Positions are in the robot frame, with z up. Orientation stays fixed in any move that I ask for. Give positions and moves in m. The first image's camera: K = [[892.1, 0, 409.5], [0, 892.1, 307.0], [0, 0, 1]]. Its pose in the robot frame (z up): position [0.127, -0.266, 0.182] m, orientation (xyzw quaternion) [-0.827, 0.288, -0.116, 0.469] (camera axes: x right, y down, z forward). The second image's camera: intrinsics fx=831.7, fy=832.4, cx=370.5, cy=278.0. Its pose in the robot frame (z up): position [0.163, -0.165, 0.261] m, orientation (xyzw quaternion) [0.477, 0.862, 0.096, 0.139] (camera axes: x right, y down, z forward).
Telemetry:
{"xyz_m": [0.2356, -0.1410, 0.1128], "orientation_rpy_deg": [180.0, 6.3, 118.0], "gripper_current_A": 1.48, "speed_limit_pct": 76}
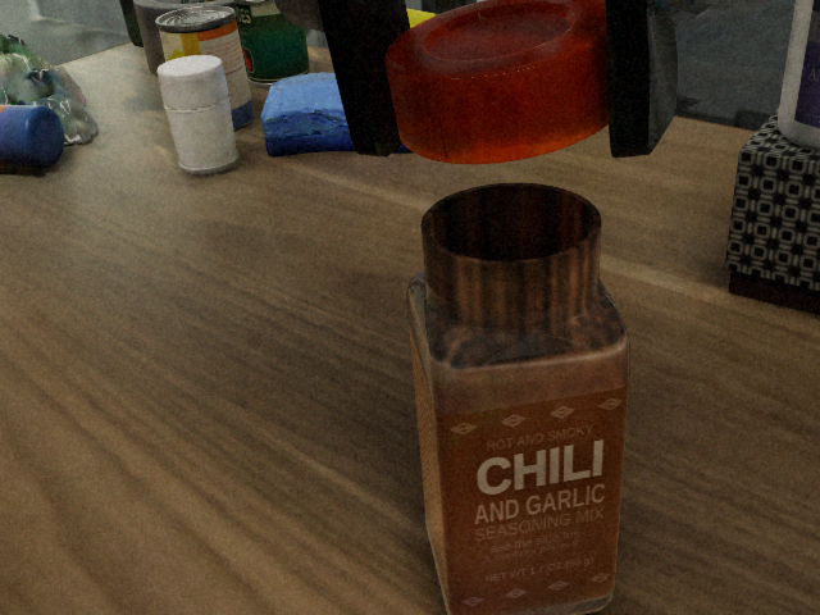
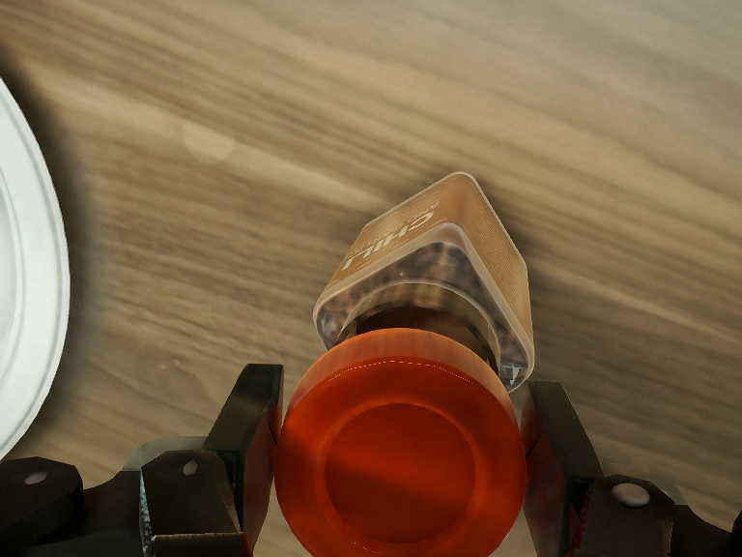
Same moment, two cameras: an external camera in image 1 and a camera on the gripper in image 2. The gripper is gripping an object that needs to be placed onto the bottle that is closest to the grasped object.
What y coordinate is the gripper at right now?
-0.1410
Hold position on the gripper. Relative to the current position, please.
[0.0000, 0.0000, 0.0000]
